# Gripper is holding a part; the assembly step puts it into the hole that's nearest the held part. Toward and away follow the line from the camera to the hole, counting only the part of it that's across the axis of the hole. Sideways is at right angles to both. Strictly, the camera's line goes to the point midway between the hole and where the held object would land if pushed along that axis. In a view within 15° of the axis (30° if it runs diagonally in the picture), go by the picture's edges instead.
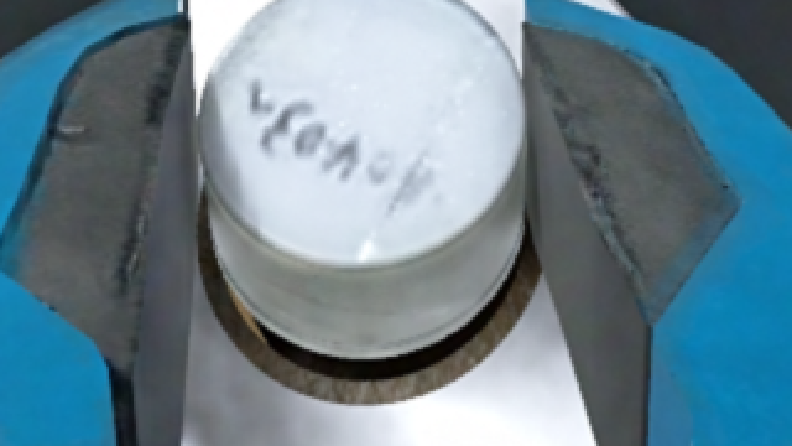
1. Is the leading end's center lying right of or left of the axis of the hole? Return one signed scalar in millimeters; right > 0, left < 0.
0.3
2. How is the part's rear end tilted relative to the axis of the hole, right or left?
right
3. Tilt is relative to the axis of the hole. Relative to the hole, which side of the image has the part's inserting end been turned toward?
Left
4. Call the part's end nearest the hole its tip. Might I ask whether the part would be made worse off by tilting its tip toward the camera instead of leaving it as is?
Yes
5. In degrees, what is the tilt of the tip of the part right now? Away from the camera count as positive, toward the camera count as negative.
-5.7°
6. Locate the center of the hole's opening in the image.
(371, 212)
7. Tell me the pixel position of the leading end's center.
(368, 199)
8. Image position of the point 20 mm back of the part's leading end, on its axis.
(362, 122)
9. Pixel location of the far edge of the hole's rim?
(308, 80)
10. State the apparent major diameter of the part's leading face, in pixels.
316 px
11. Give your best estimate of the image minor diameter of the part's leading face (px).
295 px
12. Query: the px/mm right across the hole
7.7
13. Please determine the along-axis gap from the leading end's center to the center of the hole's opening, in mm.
4.9 mm
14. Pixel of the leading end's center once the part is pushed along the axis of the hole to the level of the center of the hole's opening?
(373, 210)
